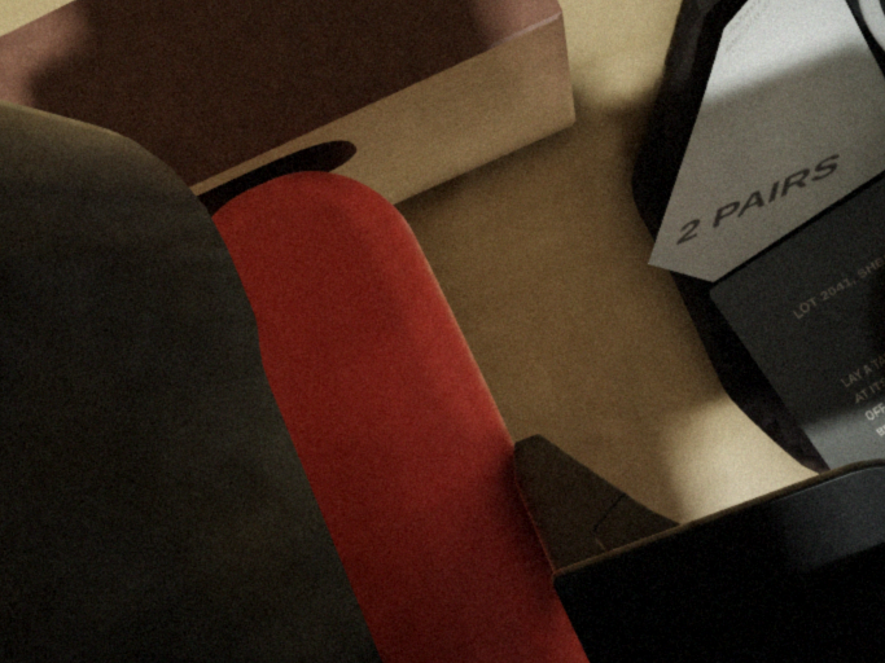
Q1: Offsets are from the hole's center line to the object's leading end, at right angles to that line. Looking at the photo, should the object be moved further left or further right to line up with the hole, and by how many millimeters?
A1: Further left, 2.5 mm

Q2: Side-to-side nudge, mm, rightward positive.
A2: -2.5 mm

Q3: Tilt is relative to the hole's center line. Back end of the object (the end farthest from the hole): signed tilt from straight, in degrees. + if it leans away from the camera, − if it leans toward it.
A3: -3°

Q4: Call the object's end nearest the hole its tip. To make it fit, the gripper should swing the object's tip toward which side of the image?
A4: Left

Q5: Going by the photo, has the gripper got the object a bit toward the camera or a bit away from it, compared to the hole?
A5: A bit toward the camera, 20.7 mm.

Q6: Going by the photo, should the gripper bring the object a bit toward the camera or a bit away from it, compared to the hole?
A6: A bit away from the camera, 20.7 mm.

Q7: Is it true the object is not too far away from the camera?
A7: Yes
